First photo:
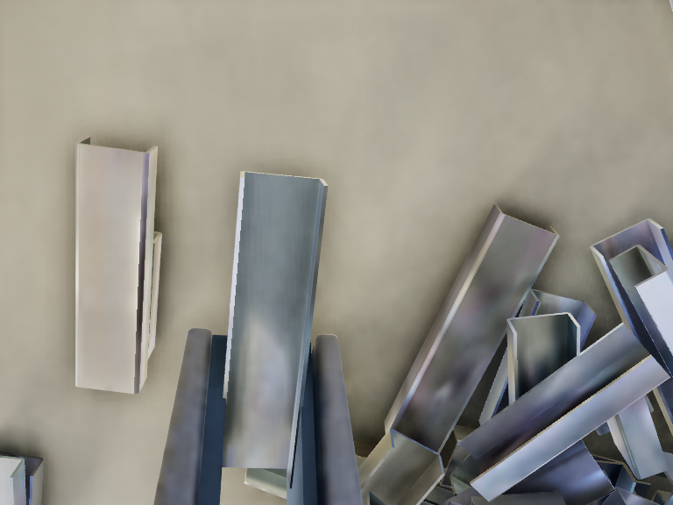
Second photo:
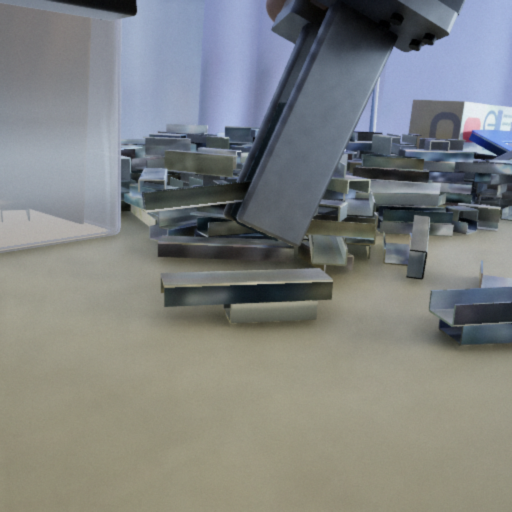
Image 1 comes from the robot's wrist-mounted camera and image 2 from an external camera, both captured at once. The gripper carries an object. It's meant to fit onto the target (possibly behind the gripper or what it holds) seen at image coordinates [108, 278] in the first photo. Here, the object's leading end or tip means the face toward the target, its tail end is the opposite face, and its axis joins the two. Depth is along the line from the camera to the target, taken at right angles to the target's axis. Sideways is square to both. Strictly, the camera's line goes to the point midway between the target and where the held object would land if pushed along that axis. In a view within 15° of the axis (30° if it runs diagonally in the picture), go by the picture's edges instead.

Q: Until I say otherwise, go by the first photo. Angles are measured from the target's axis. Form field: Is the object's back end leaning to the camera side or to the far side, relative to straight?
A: The back end leans 8° to the camera side.
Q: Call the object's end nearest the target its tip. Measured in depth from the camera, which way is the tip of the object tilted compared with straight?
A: Away from the camera
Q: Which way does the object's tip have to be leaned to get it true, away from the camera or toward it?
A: Toward
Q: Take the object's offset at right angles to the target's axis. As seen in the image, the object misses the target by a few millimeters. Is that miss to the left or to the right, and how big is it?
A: To the right, 27.9 mm
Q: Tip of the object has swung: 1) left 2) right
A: 1
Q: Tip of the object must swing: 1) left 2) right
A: 2
